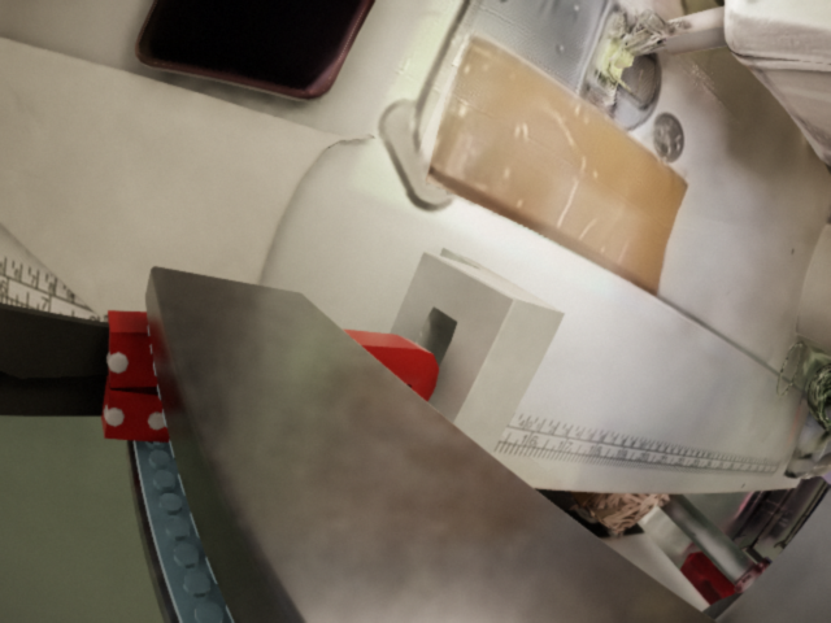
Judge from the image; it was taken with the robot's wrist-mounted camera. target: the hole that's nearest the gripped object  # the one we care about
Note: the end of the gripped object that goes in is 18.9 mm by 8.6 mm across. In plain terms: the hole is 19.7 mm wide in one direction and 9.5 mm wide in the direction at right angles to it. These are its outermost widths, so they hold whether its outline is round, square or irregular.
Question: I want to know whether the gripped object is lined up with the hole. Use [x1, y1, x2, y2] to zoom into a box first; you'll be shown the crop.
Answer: [340, 280, 570, 510]
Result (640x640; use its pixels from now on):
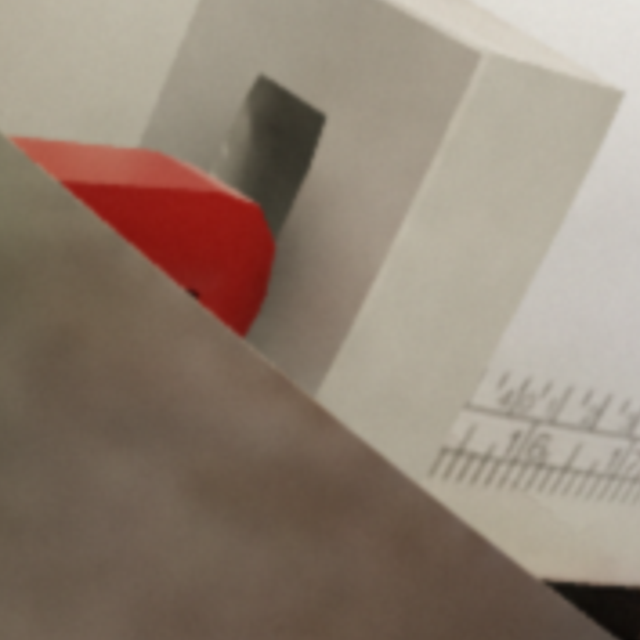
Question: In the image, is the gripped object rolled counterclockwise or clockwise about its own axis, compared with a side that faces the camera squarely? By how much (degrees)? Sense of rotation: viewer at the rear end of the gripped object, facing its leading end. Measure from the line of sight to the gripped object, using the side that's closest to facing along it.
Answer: clockwise, 28.3°
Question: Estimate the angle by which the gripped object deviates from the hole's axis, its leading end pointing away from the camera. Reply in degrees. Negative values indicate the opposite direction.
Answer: 1.6
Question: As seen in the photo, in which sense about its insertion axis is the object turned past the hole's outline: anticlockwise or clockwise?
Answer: anticlockwise
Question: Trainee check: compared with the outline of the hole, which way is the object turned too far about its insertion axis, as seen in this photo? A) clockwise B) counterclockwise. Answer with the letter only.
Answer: B
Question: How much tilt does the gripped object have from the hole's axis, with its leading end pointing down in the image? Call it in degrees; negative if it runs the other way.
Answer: -0.8
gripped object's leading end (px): x=231, y=281
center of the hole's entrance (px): x=245, y=199
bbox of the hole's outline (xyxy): [168, 69, 331, 328]
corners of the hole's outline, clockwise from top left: x=255, y=69, x=331, y=119, x=235, y=328, x=168, y=269
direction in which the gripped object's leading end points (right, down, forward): [0.67, 0.11, 0.73]
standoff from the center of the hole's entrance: 1.3 mm
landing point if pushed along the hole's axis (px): x=241, y=281
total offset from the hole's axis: 6.9 mm
